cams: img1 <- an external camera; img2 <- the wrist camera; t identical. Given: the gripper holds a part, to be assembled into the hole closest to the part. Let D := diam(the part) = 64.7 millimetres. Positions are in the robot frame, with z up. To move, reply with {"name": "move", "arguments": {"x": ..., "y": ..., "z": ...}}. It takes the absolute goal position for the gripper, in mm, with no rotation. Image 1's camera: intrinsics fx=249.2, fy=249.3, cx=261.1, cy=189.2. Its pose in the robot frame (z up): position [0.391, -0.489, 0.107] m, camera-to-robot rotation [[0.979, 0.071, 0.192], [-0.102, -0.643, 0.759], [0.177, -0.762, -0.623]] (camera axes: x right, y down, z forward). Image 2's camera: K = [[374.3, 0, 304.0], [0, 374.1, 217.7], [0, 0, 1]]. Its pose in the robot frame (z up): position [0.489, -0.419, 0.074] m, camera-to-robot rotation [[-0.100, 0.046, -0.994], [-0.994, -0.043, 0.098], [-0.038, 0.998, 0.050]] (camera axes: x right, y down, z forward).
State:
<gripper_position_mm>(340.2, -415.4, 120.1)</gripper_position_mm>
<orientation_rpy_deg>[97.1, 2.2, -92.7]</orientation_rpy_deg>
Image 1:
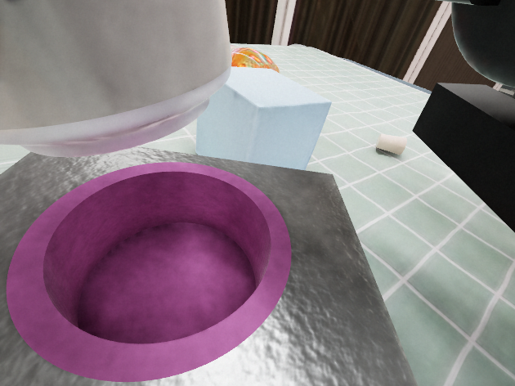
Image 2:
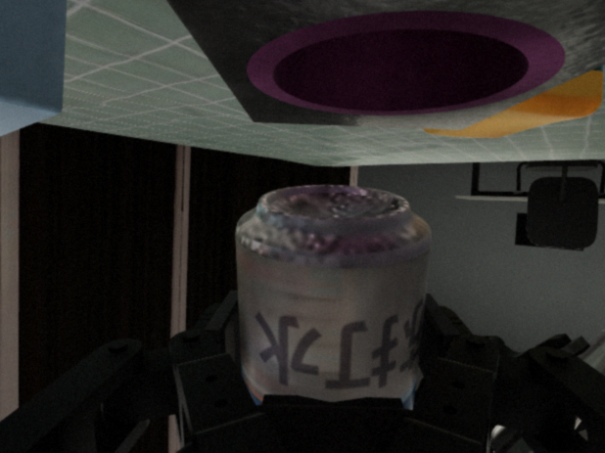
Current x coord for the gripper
340.2 mm
